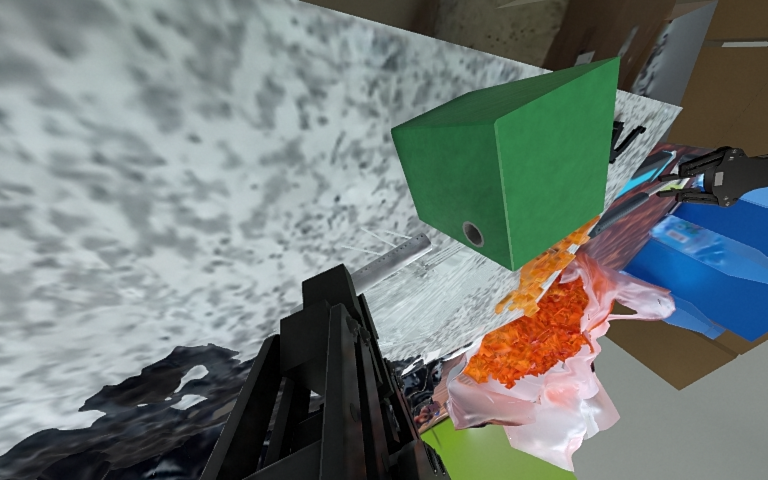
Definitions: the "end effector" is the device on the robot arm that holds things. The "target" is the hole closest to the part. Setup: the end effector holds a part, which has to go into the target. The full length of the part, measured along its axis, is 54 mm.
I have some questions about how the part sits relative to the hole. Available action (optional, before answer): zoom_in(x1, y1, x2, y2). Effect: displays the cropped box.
zoom_in(320, 150, 480, 310)
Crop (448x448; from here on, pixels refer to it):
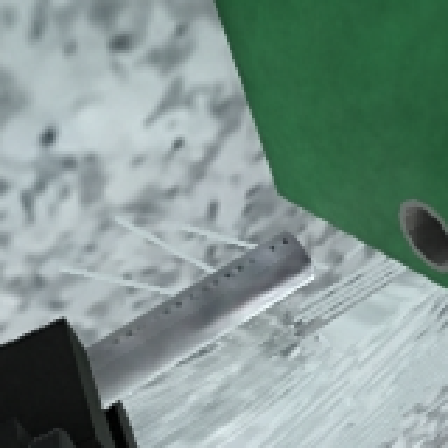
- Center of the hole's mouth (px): [427, 236]
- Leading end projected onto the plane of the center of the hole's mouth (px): [382, 204]
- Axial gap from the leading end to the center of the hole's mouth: 14.8 mm

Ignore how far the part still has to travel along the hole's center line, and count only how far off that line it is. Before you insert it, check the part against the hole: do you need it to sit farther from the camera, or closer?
Closer

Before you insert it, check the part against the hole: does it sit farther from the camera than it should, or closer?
Farther
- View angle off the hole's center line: 62 degrees
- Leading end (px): [296, 255]
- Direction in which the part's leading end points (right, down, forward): [0.85, -0.49, 0.19]

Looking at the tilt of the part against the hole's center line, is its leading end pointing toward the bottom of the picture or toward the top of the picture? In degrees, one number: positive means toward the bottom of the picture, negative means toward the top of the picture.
-1

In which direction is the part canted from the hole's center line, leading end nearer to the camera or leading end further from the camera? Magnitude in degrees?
0 degrees

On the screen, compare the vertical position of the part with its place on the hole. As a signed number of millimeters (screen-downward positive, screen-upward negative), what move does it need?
+6.9 mm

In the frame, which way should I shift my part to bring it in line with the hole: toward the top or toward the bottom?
bottom
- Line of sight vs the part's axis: 71 degrees
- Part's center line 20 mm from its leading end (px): [173, 330]
